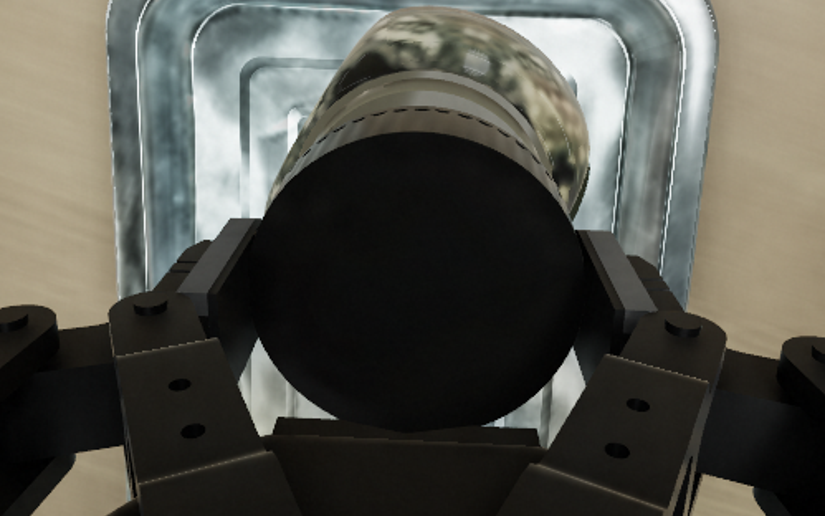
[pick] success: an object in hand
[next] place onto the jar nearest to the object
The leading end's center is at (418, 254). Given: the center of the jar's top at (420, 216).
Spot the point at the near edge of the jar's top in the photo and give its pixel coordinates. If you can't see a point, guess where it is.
(429, 89)

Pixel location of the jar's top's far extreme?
(411, 335)

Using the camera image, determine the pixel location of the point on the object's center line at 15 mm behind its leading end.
(416, 286)

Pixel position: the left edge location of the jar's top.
(294, 207)

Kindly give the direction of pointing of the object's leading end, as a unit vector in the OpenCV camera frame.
[0.05, -0.33, 0.94]

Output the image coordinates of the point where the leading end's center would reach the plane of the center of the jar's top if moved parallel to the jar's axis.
(419, 241)

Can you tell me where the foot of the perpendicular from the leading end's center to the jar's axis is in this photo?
(419, 228)

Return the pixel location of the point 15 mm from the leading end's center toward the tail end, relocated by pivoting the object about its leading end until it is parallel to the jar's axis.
(416, 277)

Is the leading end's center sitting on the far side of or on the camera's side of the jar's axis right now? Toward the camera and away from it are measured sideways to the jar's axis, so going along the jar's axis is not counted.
Far side

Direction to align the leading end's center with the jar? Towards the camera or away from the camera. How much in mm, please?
Towards, 5.6 mm

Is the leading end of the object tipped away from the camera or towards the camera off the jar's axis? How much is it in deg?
Towards, 7 degrees

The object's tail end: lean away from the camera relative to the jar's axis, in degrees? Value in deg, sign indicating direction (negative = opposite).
+7

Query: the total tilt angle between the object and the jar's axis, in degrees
7 degrees
